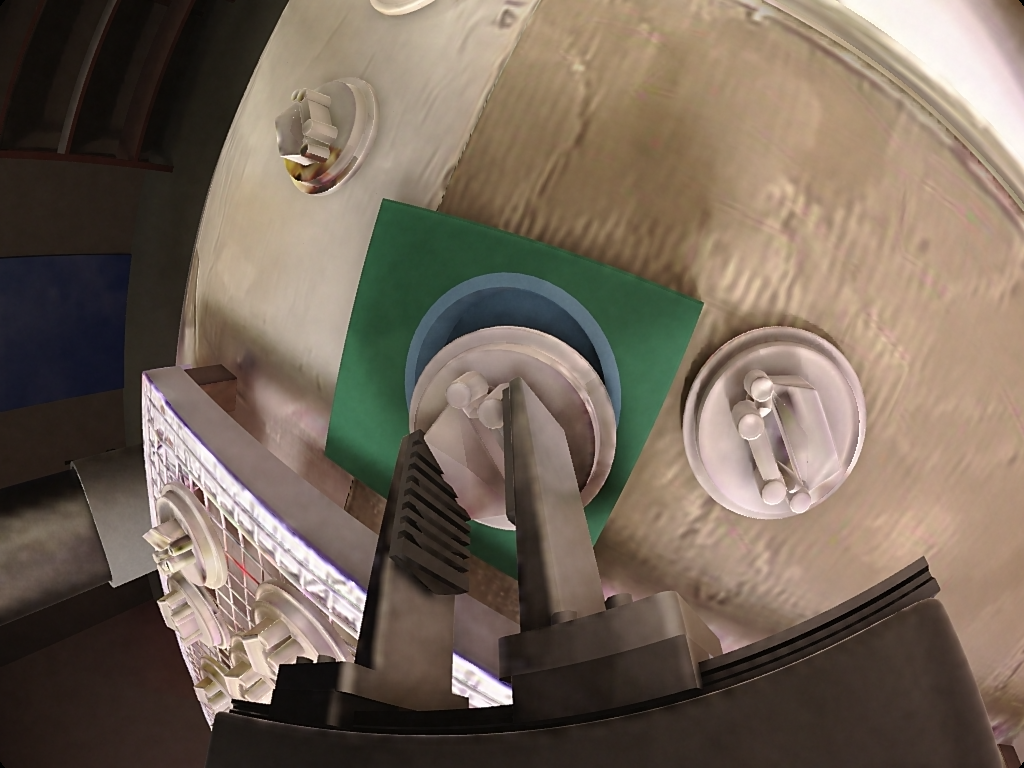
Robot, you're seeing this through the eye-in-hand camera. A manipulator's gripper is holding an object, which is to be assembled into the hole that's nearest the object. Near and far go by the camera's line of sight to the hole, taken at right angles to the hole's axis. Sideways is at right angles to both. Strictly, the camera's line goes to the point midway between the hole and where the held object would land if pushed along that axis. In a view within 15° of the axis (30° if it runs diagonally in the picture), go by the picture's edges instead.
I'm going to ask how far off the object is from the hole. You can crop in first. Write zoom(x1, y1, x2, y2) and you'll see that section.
zoom(310, 170, 760, 620)
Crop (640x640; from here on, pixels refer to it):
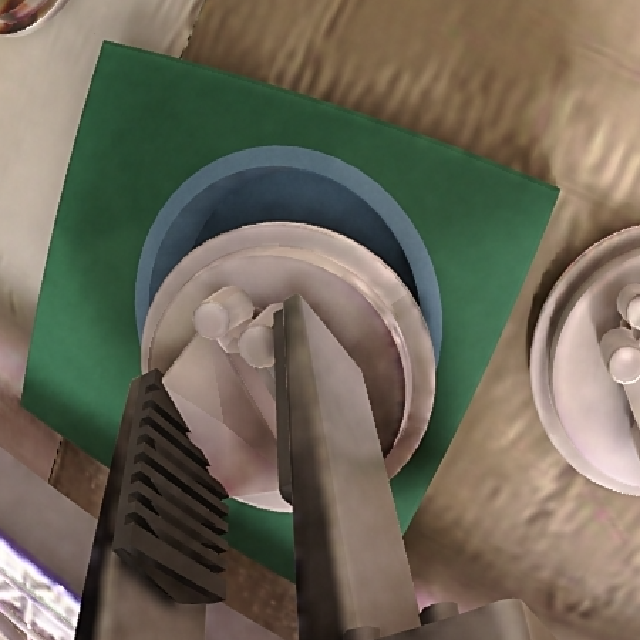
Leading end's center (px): [284, 372]
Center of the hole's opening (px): [271, 318]
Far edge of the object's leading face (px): [169, 426]
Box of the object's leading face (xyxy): [149, 222, 435, 504]
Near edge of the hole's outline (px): [404, 251]
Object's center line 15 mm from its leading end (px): [266, 394]
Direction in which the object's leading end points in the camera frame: [0.24, -0.20, 0.95]
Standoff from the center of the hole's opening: 9.7 mm
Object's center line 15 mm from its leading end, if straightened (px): [253, 390]
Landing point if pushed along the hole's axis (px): [300, 362]
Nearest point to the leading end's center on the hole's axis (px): [253, 325]
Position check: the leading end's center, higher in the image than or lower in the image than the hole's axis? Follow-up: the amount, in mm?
12.5 mm lower
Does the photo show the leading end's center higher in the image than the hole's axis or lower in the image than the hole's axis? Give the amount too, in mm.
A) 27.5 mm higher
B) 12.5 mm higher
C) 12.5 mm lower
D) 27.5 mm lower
C
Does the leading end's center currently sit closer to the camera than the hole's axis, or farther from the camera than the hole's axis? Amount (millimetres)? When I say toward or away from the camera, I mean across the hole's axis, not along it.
2.0 mm closer
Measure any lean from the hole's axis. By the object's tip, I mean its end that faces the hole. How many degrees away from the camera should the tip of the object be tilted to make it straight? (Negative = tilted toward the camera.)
-8°
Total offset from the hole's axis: 12.7 mm
